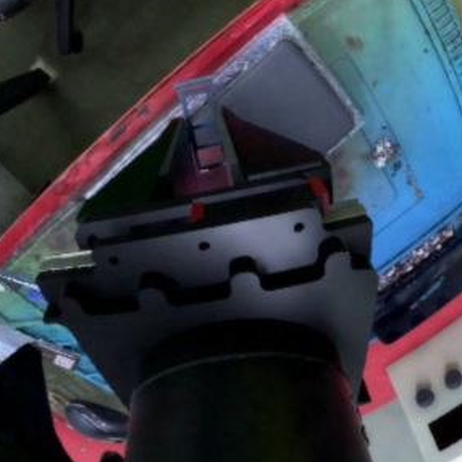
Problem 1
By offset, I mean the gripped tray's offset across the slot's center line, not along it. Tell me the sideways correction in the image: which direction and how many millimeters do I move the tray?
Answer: Right, 1.8 mm
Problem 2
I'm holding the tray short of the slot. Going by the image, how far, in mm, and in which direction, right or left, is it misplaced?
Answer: 1.8 mm, left
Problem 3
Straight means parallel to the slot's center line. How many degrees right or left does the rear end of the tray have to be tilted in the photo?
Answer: 5.9° left.
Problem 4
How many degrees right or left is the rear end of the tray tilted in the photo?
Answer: 5.9° right.
